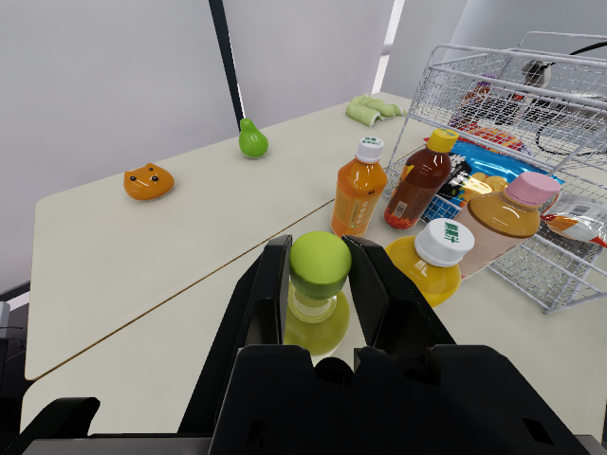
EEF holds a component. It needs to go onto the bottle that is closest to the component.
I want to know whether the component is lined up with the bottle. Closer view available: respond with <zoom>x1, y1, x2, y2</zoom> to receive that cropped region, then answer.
<zoom>270, 230, 370, 330</zoom>
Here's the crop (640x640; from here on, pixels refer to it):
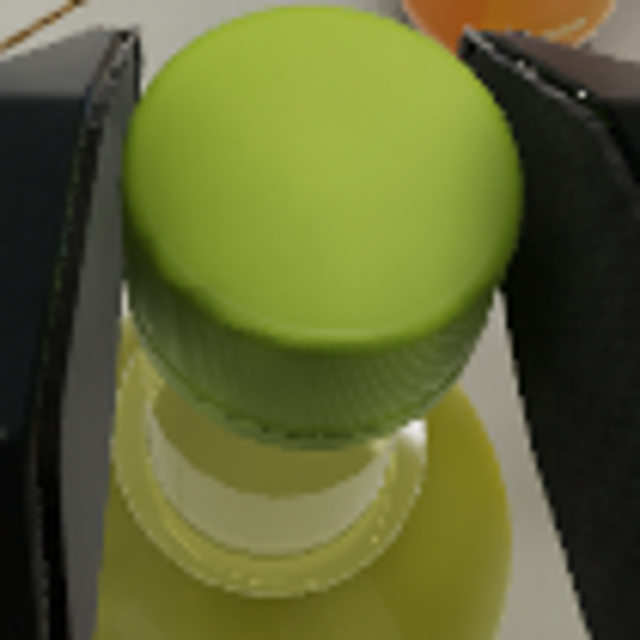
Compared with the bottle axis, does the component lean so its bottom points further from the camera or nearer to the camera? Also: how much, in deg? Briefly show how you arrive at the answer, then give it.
If it were straight, the component would be seen about 27° from end-on
It's seen about 27° from end-on
Its back end leans 27 - 27 = 0°
Final answer: 0°
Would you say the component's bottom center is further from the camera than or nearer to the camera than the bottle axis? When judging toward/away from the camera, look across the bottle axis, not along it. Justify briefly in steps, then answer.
Bottom at (304, 271), bottle at (276, 358)
Gap along the axis ≈ 14.1 mm
Pushed straight on, it lands at (295, 343)
Its miss has a component of 18.0 px further from the camera
Scale that way ≈ 10.56 px/mm
Offset = 18.0 / 10.56 = 1.7 mm
Final answer: Further
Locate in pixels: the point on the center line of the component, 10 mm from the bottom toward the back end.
(313, 211)
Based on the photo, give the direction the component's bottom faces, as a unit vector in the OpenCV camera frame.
[-0.01, 0.64, 0.77]
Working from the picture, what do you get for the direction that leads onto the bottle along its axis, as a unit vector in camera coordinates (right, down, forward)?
[0.00, 0.64, 0.76]
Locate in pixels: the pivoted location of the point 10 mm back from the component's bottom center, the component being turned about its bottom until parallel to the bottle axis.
(311, 211)
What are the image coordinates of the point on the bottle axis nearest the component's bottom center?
(282, 288)
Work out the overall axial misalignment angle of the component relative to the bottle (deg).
1
